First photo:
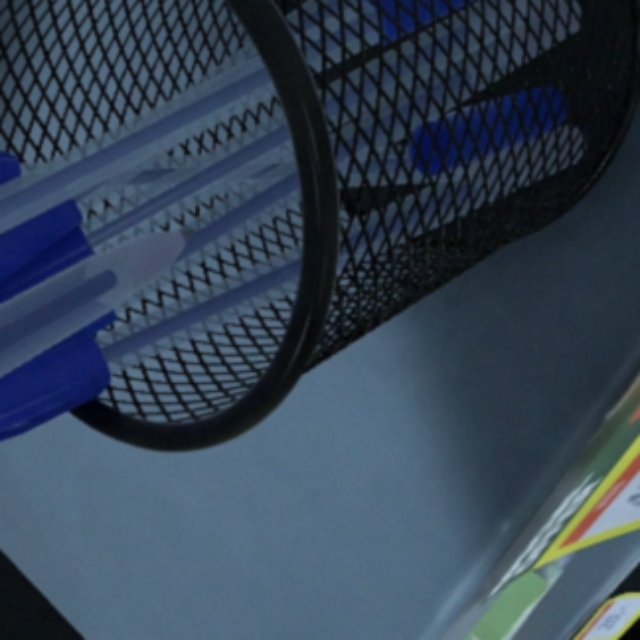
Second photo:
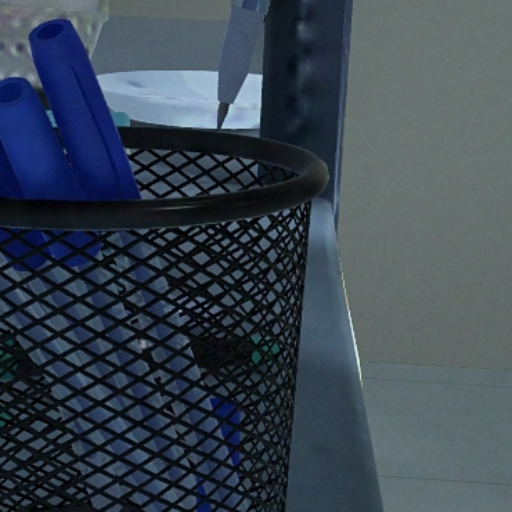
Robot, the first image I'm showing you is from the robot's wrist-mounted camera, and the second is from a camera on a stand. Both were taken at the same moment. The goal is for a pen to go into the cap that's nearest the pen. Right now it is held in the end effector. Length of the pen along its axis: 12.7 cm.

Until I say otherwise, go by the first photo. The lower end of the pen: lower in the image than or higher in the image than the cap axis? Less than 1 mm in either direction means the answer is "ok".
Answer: ok

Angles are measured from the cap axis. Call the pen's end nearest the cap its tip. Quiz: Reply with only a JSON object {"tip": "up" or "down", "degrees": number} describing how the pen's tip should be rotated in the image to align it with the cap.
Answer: {"tip": "down", "degrees": 5}

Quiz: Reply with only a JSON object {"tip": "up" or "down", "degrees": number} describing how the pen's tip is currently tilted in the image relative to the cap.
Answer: {"tip": "up", "degrees": 5}

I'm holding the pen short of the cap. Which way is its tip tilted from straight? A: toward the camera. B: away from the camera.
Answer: B
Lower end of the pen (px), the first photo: (194, 230)
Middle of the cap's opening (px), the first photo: (430, 148)
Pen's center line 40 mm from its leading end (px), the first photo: (46, 314)
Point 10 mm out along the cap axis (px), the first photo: (396, 161)
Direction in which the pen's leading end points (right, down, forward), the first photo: [0.57, -0.37, 0.73]
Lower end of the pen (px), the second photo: (217, 131)
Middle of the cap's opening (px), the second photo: (218, 403)
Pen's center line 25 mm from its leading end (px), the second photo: (248, 10)
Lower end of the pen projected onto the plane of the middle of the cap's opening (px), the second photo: (215, 404)
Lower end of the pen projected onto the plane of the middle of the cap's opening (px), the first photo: (427, 147)

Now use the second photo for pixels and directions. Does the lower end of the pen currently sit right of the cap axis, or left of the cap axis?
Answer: Left

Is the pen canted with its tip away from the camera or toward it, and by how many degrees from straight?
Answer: Tip toward the camera, 7°

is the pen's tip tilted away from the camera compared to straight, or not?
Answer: no
